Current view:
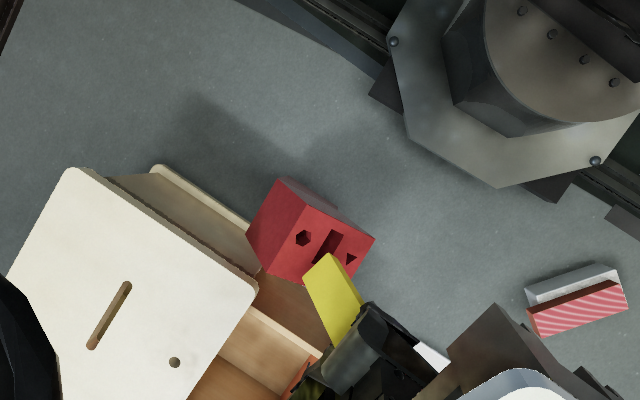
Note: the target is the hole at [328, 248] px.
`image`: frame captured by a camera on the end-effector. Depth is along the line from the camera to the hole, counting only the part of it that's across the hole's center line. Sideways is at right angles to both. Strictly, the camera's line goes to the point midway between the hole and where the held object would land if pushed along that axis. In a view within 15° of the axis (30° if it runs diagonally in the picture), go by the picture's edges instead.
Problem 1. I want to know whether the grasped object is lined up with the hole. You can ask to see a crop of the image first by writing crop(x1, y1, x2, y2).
crop(220, 180, 400, 360)
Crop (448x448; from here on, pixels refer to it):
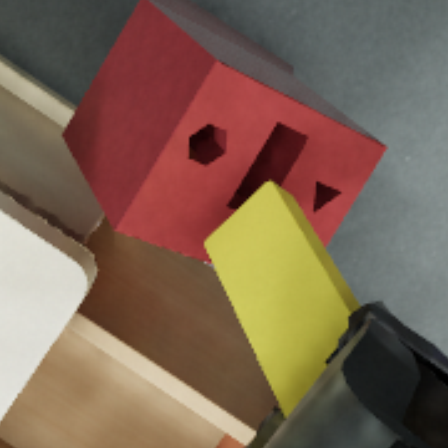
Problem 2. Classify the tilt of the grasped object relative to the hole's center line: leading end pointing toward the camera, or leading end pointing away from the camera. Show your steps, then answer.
Leading end at (246, 216)
30 mm back along its center line: (294, 303)
If it were straight, that would be at (300, 280)
The difference has a component of 14.5 px away from the camera
At about 3.03 px/mm, that's 14.5 / 3.03 = 4.8 mm
Its rear end leans asin(4.8 / 30) = 9° that way, so its leading end points toward the camera
Final answer: Toward
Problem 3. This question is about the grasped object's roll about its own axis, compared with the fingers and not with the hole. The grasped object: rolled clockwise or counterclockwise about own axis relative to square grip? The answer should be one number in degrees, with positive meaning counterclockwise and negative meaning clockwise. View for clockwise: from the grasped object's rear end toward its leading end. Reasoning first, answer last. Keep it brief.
Across its leading end, its midline runs from (213, 247) to (280, 185)
Square in the fingers, that would run from (219, 249) to (275, 182)
So it's rolled about 11° clockwise
Final answer: -11
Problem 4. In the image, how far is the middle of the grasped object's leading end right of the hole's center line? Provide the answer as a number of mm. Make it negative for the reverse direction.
-12.6
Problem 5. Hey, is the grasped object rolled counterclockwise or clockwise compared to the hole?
Clockwise
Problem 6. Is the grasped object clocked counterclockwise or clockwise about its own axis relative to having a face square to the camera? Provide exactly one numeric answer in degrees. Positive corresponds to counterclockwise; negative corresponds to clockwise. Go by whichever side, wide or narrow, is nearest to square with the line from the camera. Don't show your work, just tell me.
20
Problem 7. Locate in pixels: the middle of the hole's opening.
(268, 171)
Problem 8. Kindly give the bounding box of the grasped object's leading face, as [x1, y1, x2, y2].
[202, 178, 290, 253]
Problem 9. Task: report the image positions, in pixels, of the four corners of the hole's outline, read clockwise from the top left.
(277, 121), (310, 137), (260, 219), (226, 206)
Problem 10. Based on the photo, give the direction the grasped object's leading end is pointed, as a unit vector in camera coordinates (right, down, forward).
[-0.38, -0.53, 0.76]
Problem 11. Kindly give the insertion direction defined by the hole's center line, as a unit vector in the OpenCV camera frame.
[-0.42, -0.33, 0.85]
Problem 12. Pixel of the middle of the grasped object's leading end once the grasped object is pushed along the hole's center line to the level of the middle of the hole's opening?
(232, 200)
